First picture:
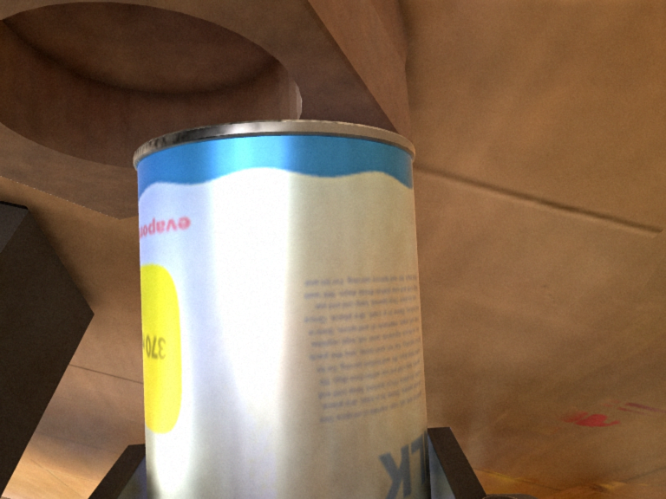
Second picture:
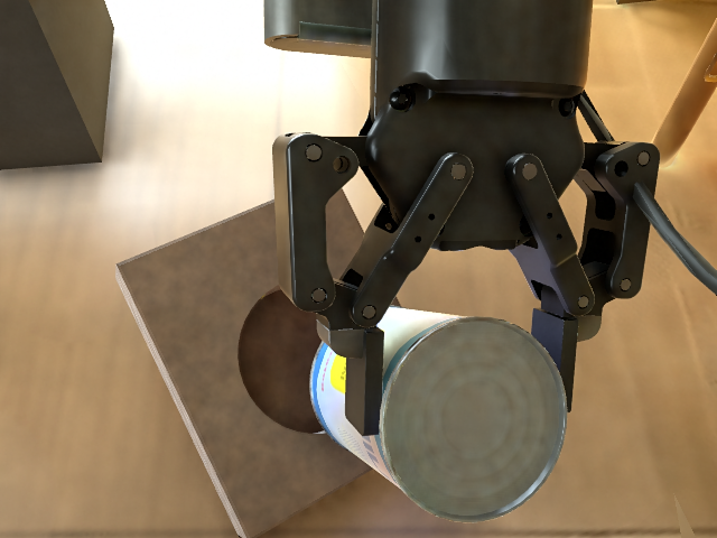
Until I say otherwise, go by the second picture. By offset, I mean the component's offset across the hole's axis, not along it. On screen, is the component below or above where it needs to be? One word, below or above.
below
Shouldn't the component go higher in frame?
Yes
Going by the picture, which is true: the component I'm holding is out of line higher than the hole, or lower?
lower
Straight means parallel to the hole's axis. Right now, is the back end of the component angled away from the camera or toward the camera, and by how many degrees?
Toward the camera, 3 degrees
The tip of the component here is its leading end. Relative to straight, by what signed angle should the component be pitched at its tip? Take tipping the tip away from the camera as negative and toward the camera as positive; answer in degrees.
+3°
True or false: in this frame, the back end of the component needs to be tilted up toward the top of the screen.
True
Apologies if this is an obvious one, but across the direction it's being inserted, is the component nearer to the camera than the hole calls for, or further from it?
further
